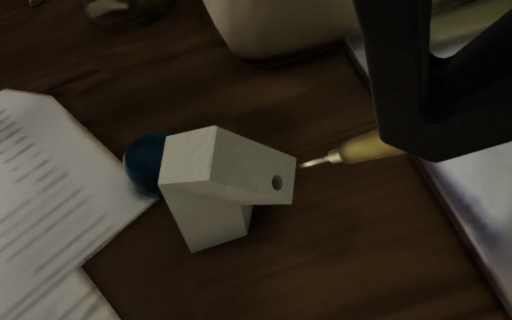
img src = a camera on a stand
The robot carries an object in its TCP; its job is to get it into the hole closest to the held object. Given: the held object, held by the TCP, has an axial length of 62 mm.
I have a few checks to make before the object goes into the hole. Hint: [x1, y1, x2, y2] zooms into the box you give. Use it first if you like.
[190, 60, 400, 270]
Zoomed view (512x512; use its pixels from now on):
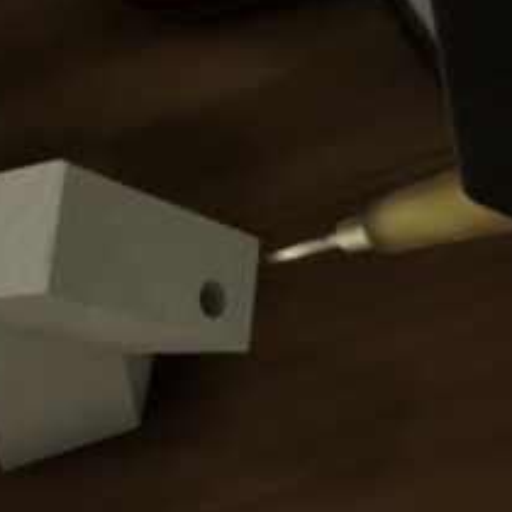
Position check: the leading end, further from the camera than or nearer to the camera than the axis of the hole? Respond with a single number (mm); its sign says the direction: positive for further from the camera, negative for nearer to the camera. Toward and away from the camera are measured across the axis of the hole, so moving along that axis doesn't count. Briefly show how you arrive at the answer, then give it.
Leading end at (257,262), hole at (212,299)
Gap along the axis ≈ 13.2 mm
Pushed straight in, it lands at (185,269)
Its miss has a component of 24.3 px nearer to the camera
Scale that way ≈ 4.76 px/mm
Offset = 24.3 / 4.76 = 5.1 mm
Answer: -5.1
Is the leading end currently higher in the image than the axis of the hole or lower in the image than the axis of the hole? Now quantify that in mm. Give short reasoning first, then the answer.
Leading end at (257,262), hole at (212,299)
Gap along the axis ≈ 13.2 mm
Pushed straight in, it lands at (185,269)
Its miss has a component of 32.0 px toward the top of the picture
Scale that way ≈ 6.99 px/mm
Offset = 32.0 / 6.99 = 4.6 mm
Answer: higher, 4.6 mm
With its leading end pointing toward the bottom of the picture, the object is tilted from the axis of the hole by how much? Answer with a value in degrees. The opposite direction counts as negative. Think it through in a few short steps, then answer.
Leading end at (257,262)
30 mm back along its center line: (436,211)
If it were straight, that would be at (464,242)
The difference has a component of 32.9 px toward the top of the picture
At about 9.04 px/mm, that's 32.9 / 9.04 = 3.6 mm
Its back end leans asin(3.6 / 30) = 7° that way, so its leading end points toward the bottom of the picture
Answer: +7
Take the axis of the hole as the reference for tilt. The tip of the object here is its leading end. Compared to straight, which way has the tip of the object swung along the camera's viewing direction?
Away from the camera
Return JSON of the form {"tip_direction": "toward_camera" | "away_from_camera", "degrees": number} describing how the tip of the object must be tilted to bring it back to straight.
{"tip_direction": "toward_camera", "degrees": 9}
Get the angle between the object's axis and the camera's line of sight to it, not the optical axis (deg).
42°
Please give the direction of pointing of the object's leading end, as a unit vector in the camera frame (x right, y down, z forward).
[-0.57, 0.20, 0.79]
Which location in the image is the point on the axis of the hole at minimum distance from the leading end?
(284,294)
